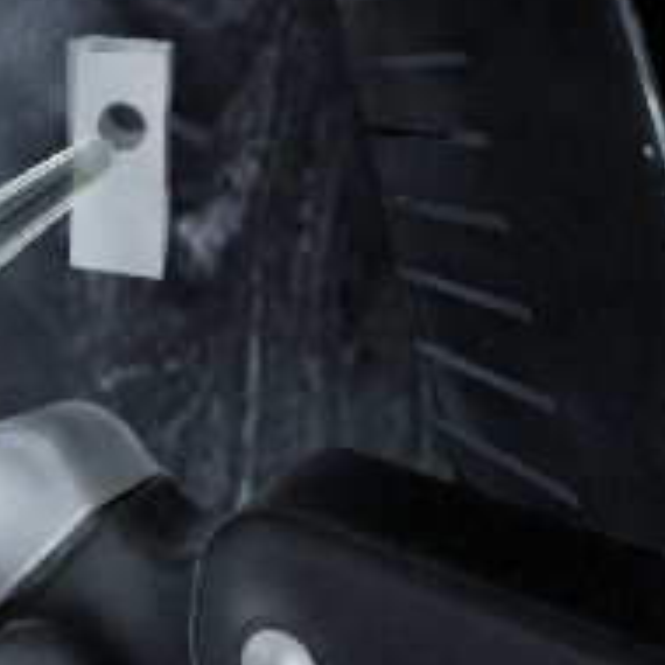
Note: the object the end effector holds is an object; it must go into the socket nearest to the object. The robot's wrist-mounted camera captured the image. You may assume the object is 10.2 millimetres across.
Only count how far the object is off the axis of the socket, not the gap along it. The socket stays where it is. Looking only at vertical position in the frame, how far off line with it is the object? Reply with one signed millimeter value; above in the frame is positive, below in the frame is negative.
-5.6 mm
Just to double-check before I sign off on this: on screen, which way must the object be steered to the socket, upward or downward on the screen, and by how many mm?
Upward, 5.6 mm
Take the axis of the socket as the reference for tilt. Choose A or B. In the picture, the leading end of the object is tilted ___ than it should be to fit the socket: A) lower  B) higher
A
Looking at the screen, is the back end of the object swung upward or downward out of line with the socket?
upward
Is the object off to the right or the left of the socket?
It's off to the left.
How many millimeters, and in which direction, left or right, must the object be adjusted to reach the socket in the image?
4.8 mm, right
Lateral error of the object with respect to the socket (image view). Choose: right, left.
Left
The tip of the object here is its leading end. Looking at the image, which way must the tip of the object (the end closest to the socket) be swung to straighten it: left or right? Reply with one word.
left
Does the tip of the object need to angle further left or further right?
Further left
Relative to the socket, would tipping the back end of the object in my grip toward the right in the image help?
Yes
